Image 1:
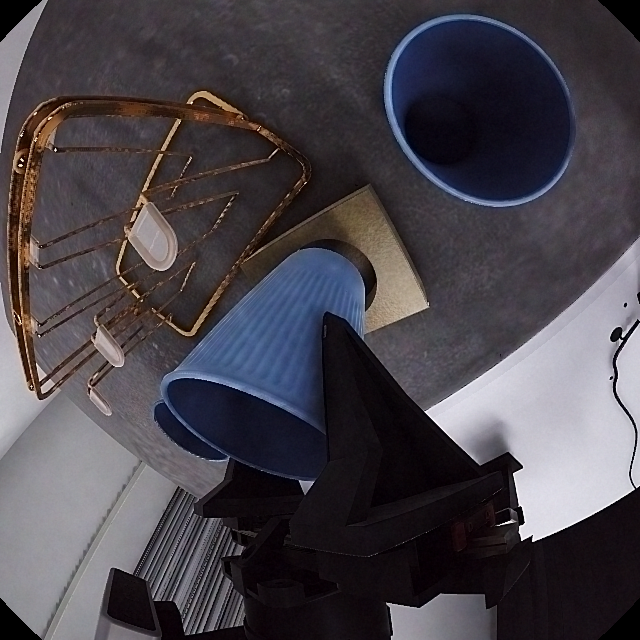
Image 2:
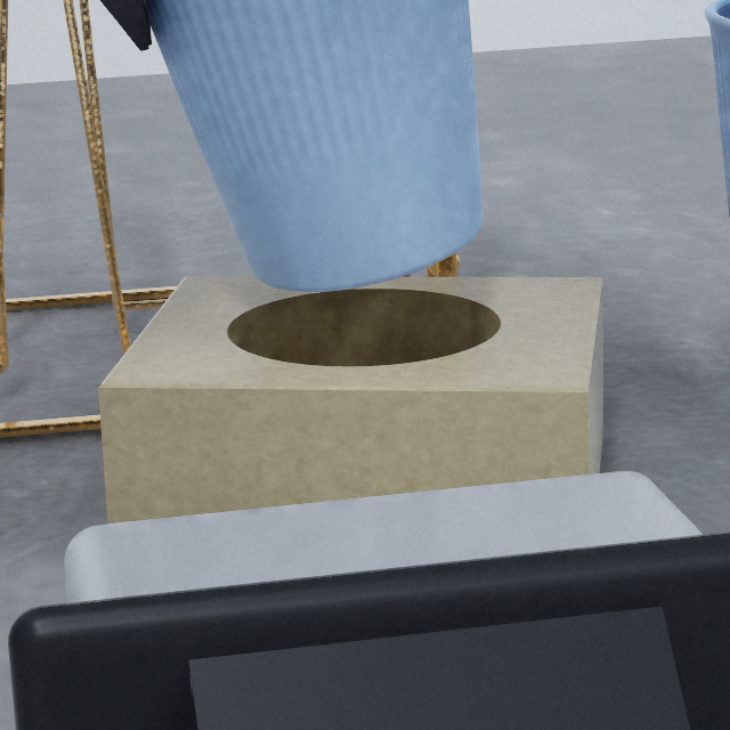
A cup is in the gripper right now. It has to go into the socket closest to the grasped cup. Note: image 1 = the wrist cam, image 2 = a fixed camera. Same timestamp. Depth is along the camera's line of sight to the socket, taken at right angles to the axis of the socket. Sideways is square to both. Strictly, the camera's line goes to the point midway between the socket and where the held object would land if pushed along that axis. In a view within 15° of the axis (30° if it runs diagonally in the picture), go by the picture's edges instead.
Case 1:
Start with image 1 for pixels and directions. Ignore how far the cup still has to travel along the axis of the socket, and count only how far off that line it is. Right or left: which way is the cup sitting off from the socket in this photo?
left
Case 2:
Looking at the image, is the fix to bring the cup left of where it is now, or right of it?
The fix is to bring it right.
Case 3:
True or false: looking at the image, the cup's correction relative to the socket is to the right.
True
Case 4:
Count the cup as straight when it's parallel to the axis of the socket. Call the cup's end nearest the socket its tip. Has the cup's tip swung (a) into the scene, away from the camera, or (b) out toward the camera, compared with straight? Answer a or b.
b
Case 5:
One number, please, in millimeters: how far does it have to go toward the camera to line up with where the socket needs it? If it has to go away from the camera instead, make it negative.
-4.3 mm
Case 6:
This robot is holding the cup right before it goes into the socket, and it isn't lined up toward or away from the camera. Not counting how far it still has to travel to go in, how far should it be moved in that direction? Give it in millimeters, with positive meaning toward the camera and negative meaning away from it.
-4.3 mm
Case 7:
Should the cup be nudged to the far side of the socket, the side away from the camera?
Yes
